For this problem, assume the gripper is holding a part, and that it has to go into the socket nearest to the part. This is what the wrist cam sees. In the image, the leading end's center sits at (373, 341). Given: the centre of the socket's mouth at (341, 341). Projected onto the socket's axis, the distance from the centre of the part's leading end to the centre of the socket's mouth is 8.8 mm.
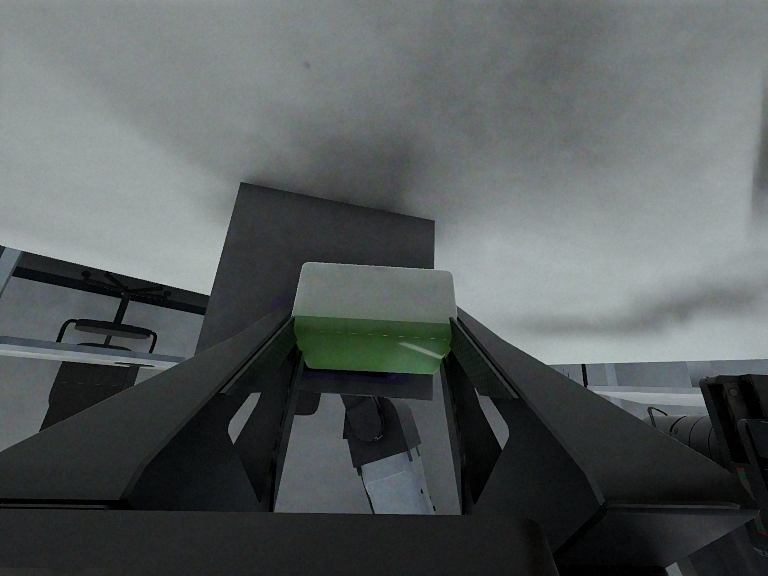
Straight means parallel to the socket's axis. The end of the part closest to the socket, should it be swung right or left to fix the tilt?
It should be swung left.
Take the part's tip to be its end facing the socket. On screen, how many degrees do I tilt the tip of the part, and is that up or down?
14°, up
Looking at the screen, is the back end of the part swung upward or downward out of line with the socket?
upward
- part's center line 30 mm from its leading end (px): (376, 307)
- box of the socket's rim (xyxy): [272, 303, 401, 378]
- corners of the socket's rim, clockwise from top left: (284, 303), (401, 318), (398, 378), (272, 368)
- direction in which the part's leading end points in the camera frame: [-0.06, 0.54, 0.84]
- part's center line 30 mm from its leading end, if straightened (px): (392, 328)
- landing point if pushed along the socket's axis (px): (369, 344)
